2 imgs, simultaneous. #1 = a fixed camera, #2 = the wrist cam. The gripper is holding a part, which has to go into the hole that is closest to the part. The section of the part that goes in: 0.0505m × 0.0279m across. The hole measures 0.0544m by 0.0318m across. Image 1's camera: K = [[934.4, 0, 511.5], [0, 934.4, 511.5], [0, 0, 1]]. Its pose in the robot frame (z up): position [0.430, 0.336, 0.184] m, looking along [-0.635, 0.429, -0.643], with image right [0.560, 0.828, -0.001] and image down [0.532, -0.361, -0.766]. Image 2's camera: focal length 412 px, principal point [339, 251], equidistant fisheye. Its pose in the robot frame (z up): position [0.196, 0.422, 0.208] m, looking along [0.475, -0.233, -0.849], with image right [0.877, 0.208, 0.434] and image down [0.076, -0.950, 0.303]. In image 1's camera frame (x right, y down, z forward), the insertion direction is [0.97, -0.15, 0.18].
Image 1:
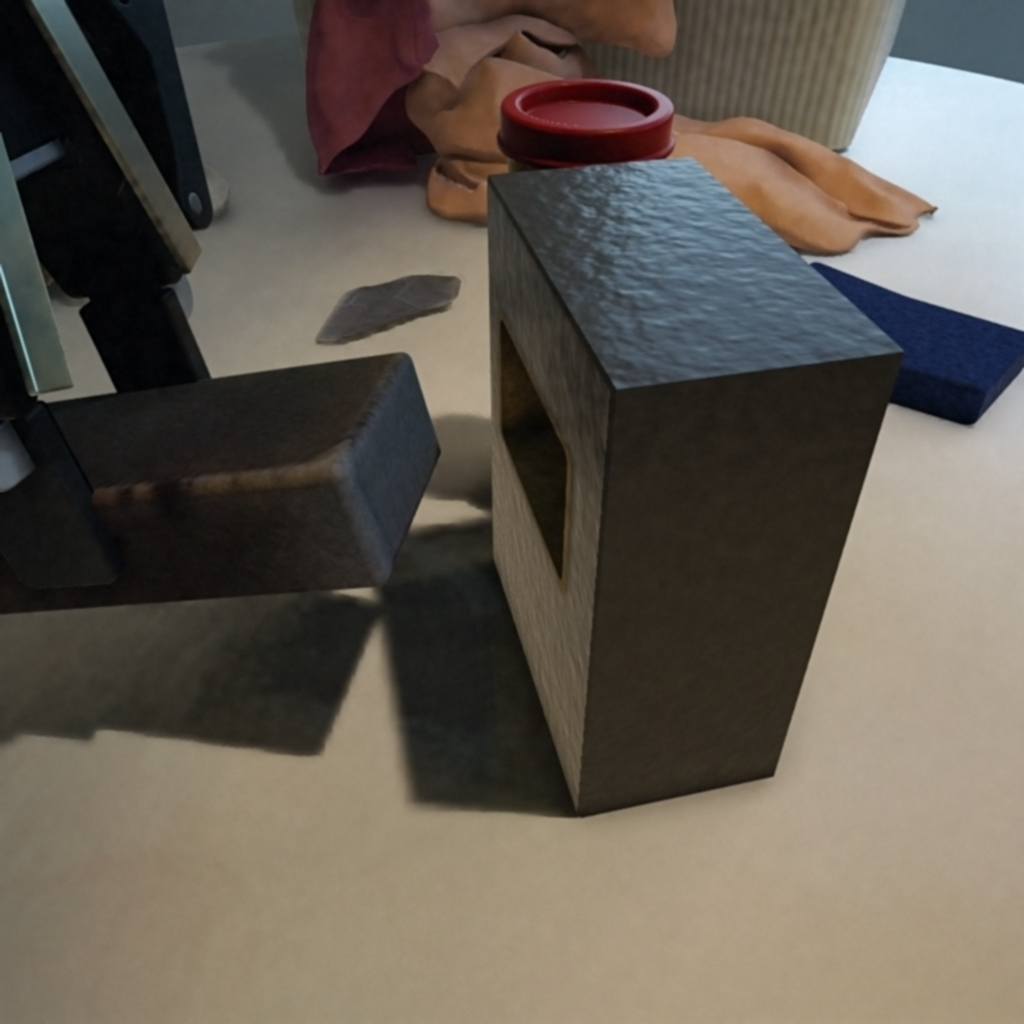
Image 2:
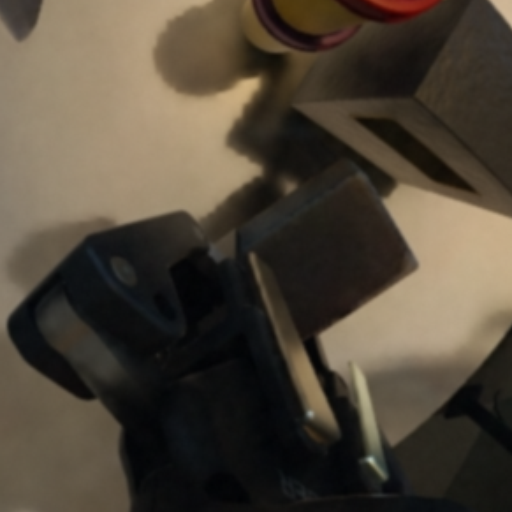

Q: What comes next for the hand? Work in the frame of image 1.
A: Tilt the part's rear end 26° nearer to the camera, pivoting on its leading end. Turn it 7° clockwise, as seen from its rear end. Then guide it straight in.
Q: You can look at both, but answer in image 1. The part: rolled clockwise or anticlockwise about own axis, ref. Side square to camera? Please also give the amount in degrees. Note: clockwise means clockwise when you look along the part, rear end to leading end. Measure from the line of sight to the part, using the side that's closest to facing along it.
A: 30° clockwise
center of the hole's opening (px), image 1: [529, 442]
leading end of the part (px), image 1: [401, 461]
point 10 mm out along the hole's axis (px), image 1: [482, 449]
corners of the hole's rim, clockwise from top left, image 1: [500, 314], [567, 457], [561, 585], [501, 432]
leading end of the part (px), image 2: [384, 210]
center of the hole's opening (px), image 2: [416, 154]
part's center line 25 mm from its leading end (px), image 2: [334, 244]
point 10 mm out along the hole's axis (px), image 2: [405, 175]
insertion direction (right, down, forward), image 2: [0.51, -0.86, -0.05]
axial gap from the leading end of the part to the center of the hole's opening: 27 mm
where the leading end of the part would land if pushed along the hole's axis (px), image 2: [416, 155]
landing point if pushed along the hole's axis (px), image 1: [529, 443]
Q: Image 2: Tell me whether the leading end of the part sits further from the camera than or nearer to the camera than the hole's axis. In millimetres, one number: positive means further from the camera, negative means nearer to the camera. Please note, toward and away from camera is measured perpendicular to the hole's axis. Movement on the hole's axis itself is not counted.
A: 0
